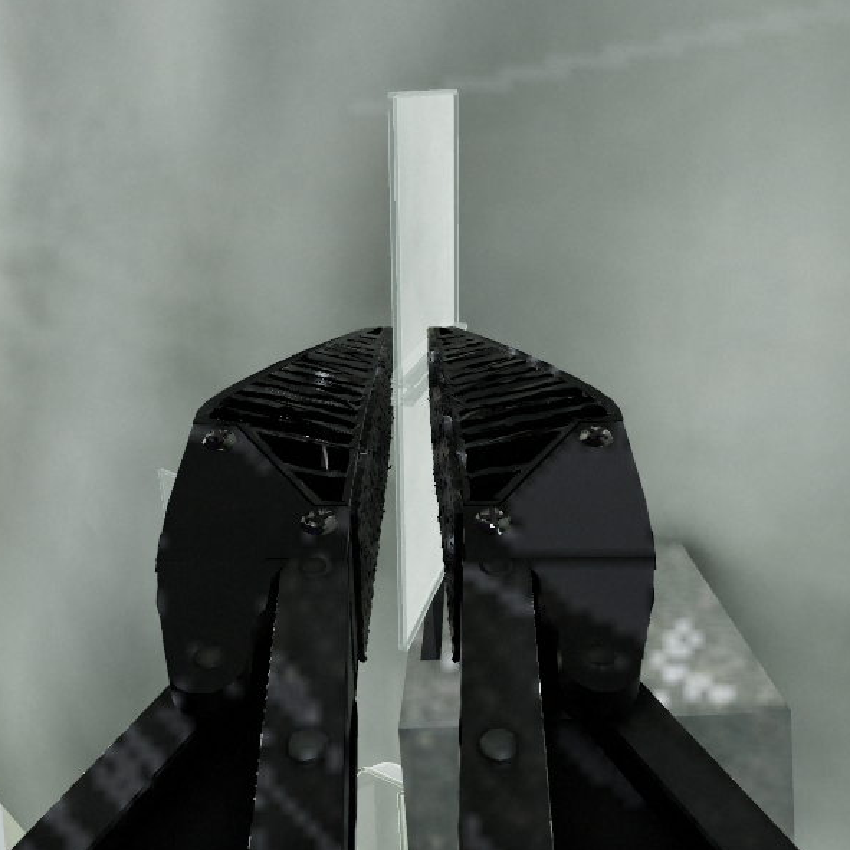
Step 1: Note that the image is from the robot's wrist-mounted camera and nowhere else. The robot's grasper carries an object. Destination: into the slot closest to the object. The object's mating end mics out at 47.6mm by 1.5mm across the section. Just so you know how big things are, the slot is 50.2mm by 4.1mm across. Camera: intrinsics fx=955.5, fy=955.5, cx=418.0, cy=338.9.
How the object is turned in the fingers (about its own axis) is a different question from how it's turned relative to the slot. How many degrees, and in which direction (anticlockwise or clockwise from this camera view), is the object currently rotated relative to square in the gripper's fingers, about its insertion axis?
15°, clockwise
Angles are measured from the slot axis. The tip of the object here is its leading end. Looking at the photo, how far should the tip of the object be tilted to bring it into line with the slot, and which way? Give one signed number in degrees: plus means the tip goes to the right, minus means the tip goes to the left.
3°
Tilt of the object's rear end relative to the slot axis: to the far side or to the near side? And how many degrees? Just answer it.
Near side, 8 deg
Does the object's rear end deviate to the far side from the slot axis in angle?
No
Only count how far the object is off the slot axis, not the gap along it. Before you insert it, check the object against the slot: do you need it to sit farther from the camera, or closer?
Farther
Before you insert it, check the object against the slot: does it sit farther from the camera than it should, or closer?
Closer
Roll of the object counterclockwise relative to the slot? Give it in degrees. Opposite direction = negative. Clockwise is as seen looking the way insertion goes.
-12
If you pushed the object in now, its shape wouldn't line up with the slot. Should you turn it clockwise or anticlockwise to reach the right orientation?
Turn it anticlockwise.
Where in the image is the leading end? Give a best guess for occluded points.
(432, 593)
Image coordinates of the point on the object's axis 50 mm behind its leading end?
(429, 378)
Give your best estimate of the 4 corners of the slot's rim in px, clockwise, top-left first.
(429, 569), (445, 569), (440, 659), (420, 660)
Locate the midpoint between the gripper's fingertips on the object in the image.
(410, 345)
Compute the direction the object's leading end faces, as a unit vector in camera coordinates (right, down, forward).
[0.01, 0.97, 0.26]
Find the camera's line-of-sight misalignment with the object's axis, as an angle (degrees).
60 deg
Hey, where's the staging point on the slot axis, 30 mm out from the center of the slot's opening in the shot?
(424, 482)
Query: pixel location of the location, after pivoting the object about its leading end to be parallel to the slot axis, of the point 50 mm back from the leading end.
(414, 371)
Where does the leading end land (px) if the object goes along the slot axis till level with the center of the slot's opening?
(434, 619)
